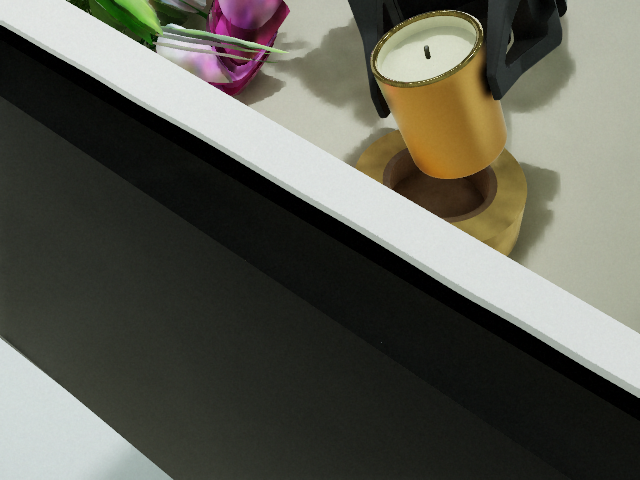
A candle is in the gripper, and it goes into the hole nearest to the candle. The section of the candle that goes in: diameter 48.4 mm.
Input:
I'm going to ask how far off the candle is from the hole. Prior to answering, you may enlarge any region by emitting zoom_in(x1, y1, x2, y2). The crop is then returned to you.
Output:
zoom_in(330, 30, 600, 300)
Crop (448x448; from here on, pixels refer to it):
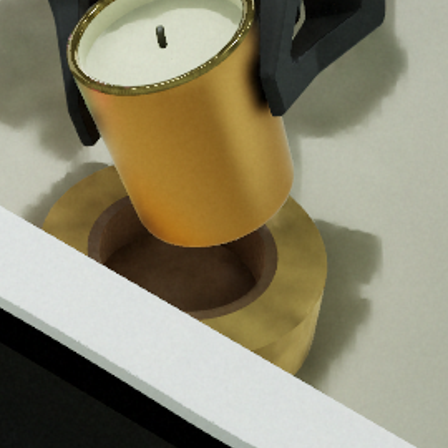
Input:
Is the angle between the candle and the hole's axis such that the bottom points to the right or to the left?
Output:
Right
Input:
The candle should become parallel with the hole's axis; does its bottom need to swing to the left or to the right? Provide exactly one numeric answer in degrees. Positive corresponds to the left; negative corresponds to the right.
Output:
+20
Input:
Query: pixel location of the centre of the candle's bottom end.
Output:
(216, 193)
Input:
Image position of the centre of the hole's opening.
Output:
(182, 250)
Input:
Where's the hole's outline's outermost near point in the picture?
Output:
(173, 310)
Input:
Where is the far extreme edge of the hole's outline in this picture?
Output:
(190, 194)
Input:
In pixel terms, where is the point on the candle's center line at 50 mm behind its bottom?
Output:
(170, 62)
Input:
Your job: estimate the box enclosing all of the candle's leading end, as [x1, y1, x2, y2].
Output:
[140, 139, 294, 250]
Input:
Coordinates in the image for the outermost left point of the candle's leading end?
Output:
(141, 203)
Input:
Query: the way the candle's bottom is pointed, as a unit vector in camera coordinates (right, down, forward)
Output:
[0.35, 0.65, 0.68]
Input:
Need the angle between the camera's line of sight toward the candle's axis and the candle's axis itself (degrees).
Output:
49 degrees
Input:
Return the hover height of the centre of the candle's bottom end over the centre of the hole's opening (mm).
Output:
24.5 mm
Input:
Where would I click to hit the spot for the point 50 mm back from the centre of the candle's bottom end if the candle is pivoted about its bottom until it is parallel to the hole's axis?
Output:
(235, 57)
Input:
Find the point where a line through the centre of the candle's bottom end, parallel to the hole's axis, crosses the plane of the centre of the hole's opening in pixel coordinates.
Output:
(208, 252)
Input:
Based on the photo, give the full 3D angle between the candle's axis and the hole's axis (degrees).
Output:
20 degrees
